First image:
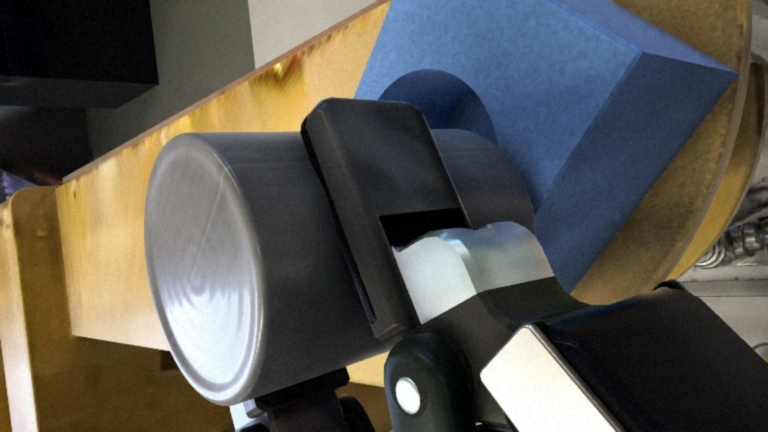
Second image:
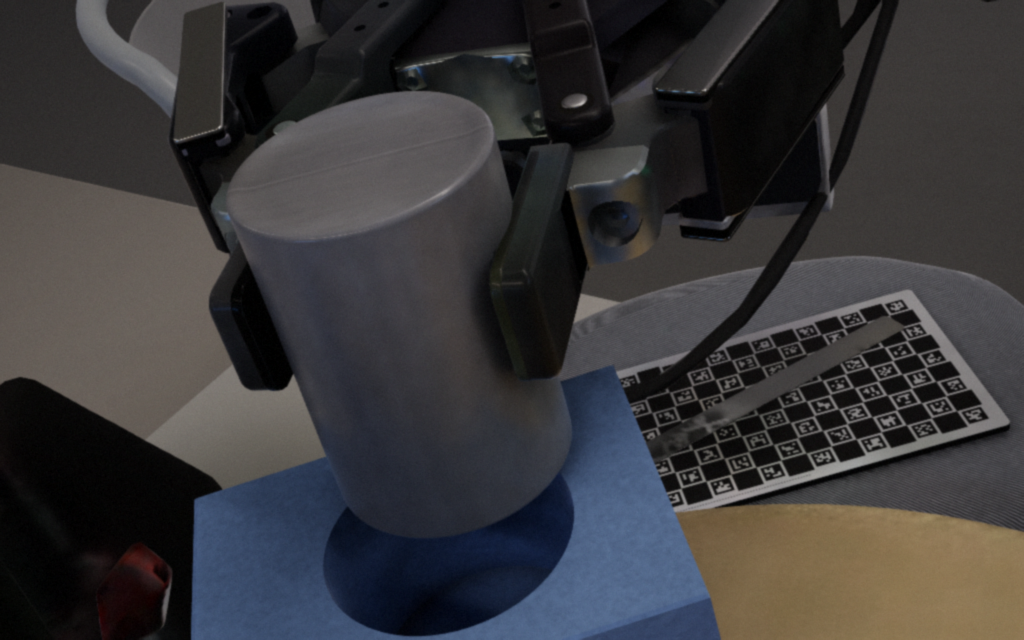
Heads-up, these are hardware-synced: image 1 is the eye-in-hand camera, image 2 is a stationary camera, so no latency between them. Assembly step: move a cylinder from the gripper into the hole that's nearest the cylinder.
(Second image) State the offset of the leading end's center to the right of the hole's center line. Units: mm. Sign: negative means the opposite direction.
6.3
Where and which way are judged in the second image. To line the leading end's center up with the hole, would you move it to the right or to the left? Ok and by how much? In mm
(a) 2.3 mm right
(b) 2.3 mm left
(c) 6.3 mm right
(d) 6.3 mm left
d
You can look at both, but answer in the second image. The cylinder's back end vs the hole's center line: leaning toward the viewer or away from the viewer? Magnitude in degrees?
1 deg toward
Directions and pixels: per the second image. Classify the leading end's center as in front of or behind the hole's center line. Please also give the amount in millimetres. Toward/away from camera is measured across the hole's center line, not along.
17.0 mm behind
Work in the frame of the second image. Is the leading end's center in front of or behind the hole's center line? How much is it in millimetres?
17.0 mm behind
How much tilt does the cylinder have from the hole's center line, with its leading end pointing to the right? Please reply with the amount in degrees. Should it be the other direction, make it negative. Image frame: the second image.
-1
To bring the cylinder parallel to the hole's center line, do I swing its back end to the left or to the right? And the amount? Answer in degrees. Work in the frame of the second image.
1 deg left
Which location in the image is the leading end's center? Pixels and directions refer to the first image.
(454, 224)
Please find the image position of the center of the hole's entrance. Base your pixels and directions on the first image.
(422, 163)
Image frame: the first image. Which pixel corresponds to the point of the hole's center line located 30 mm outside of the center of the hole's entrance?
(323, 167)
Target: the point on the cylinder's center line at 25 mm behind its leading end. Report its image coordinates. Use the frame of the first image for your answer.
(372, 239)
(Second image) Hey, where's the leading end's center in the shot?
(455, 452)
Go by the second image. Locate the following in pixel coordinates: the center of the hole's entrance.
(447, 532)
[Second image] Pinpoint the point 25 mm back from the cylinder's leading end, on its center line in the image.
(418, 344)
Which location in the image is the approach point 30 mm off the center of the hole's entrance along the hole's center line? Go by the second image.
(395, 400)
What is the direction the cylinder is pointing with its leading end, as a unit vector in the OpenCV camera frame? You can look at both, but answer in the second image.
[0.23, 0.79, 0.57]
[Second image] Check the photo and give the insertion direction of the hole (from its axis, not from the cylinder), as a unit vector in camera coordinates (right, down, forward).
[0.25, 0.79, 0.56]
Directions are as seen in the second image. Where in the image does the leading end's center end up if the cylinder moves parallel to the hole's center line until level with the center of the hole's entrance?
(458, 460)
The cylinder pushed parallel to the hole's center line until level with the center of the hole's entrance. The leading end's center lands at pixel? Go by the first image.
(460, 223)
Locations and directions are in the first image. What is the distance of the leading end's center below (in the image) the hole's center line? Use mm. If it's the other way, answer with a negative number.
15.2
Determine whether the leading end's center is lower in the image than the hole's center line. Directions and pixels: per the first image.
Yes
